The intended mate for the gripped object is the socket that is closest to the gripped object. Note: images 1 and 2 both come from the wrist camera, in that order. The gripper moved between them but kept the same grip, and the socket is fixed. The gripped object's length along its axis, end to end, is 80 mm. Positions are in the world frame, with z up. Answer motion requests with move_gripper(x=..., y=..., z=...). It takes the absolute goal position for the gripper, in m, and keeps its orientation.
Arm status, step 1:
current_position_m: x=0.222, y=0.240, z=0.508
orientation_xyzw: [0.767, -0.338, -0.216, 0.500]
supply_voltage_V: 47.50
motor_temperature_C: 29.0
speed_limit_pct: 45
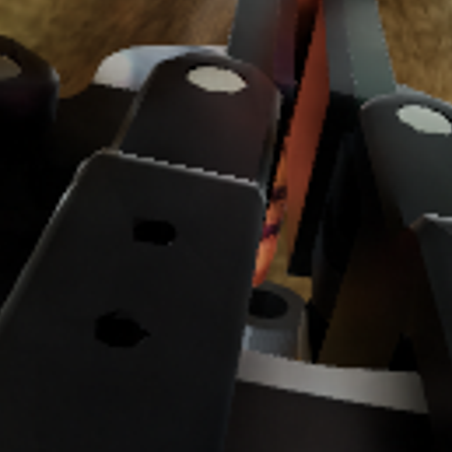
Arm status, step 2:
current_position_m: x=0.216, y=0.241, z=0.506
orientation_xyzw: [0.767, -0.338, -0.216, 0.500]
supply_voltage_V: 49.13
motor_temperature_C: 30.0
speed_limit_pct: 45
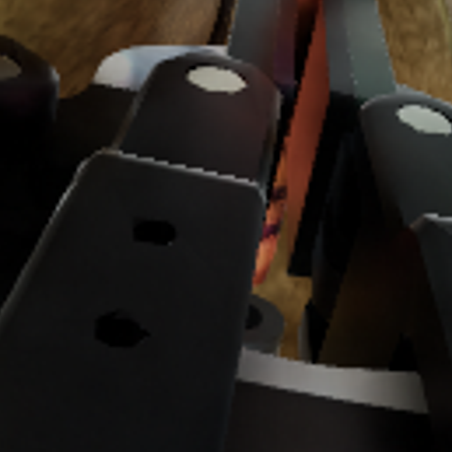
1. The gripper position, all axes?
x=0.216, y=0.241, z=0.506

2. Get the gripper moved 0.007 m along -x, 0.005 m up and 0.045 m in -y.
move_gripper(x=0.209, y=0.196, z=0.511)

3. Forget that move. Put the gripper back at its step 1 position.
move_gripper(x=0.222, y=0.240, z=0.508)
